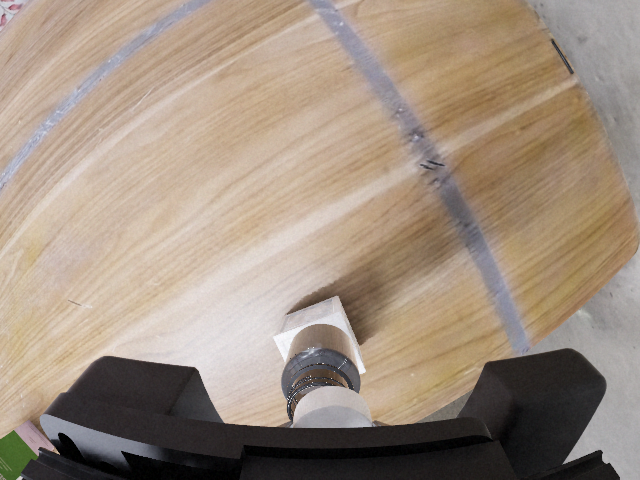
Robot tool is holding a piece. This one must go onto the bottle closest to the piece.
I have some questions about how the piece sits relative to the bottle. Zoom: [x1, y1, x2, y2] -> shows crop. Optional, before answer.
[270, 320, 430, 480]
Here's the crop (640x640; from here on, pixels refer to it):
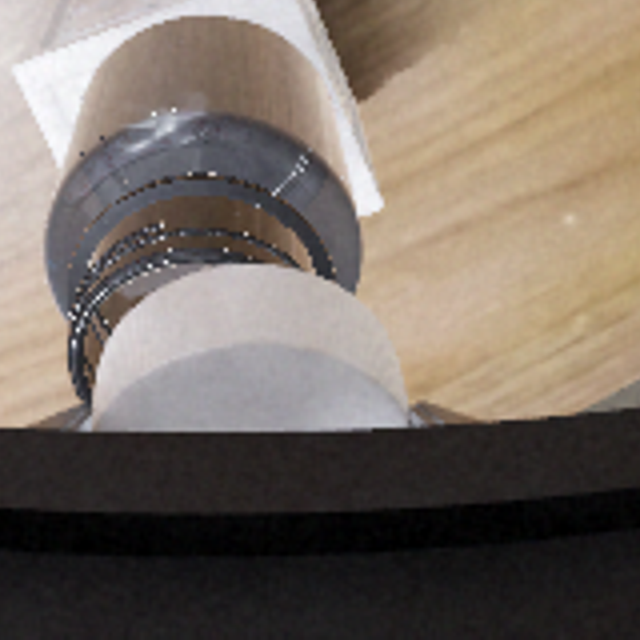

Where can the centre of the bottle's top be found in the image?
(198, 364)

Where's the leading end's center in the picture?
(248, 392)

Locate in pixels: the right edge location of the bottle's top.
(333, 363)

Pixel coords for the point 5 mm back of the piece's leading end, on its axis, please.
(249, 414)

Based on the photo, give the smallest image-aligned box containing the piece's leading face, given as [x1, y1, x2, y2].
[96, 263, 400, 507]

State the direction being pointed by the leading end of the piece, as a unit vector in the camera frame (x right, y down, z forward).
[0.01, -0.04, 1.00]

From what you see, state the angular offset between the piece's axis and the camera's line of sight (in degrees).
33°

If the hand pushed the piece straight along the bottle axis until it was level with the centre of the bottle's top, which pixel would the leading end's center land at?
(248, 374)

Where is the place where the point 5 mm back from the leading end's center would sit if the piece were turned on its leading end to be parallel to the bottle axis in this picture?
(249, 415)

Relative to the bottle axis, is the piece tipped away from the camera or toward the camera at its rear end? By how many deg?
Toward, 1°

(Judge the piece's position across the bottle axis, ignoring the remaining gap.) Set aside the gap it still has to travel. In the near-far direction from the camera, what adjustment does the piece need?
Move it nearer the camera.

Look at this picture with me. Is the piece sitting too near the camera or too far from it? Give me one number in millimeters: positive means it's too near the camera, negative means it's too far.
-2 mm
